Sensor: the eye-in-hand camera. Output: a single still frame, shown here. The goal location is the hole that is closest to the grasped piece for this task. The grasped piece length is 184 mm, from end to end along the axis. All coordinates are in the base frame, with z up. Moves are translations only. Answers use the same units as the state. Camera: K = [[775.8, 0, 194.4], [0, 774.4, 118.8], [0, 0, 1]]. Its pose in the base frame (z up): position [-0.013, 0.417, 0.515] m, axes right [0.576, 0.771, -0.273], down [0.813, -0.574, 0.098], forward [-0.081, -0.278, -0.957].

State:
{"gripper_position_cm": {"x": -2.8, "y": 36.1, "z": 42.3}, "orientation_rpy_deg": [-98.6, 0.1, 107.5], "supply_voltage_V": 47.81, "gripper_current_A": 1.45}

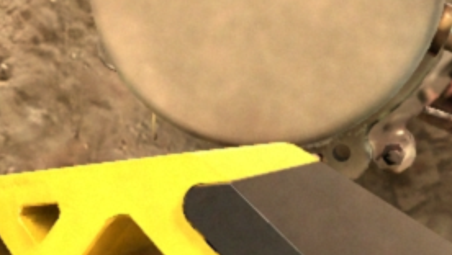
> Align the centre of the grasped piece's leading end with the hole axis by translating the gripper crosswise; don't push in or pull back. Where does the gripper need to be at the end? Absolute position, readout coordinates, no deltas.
{"x": -2.6, "y": 36.8, "z": 42.3}
